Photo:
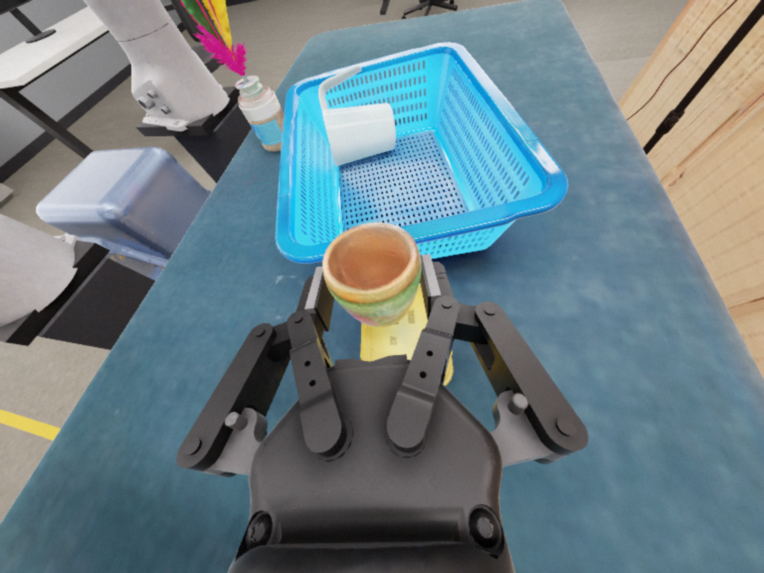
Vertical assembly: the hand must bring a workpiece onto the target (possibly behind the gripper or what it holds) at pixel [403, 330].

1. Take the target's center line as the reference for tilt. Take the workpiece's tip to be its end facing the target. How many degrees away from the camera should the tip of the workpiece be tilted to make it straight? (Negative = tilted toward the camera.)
8°
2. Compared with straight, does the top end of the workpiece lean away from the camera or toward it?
away
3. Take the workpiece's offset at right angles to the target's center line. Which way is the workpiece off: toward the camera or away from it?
Away from the camera, 17.3 mm.
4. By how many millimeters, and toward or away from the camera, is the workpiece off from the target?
17.3 mm away from the camera.
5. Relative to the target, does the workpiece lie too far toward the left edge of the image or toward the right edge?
It lies too far toward the left edge.
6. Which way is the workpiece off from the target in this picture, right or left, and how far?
Left, 10.3 mm
